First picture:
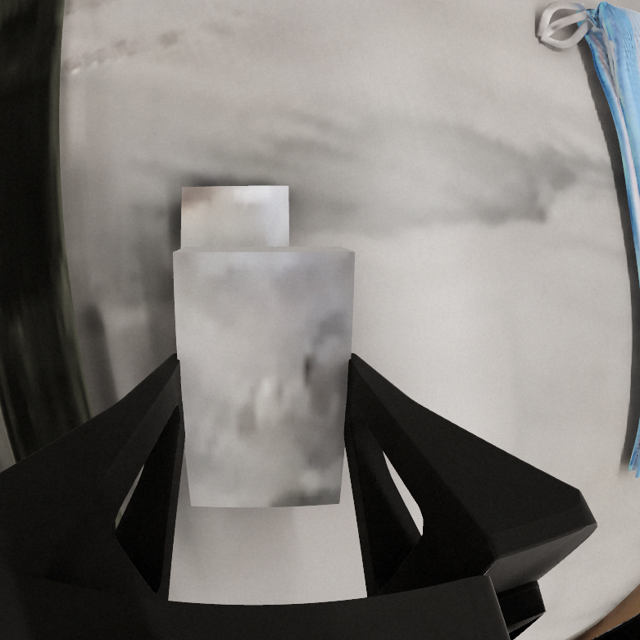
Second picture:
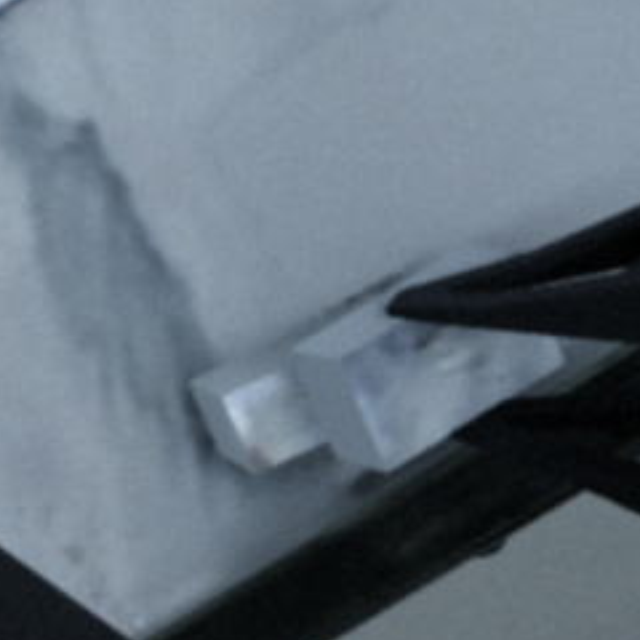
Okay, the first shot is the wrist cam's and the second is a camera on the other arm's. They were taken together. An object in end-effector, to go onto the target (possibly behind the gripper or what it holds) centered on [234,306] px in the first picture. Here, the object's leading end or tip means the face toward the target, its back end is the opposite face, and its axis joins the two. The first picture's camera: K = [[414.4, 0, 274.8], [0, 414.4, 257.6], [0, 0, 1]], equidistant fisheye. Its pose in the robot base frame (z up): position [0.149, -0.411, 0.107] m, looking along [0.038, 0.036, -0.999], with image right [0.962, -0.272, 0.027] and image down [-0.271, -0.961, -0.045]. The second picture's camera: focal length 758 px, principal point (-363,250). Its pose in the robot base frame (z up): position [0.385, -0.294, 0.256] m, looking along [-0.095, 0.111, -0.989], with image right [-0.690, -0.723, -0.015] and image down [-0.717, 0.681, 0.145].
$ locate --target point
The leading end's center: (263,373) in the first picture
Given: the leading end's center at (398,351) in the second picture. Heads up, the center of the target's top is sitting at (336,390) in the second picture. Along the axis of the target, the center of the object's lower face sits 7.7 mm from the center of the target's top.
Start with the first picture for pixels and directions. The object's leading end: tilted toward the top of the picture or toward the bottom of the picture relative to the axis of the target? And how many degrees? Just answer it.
up, 9°
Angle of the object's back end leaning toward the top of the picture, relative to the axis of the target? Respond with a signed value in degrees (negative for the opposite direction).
-9
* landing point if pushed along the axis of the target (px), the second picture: (378,346)
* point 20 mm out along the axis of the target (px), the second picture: (387,409)
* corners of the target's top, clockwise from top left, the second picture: (220,396), (420,302), (452,383), (255,475)
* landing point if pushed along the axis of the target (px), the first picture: (263,367)
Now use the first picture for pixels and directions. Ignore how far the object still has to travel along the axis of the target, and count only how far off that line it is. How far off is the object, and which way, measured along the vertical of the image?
19.8 mm toward the bottom
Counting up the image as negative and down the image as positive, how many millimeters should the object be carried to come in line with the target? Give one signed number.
-19.8 mm
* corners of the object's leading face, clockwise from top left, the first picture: (184,246), (341,246), (330,473), (197,474)
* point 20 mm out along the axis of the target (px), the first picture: (229,312)
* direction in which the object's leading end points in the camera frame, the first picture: [-0.04, -0.11, 0.99]
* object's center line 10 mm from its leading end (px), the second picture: (429,357)
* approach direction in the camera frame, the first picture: [-0.03, 0.05, 1.00]
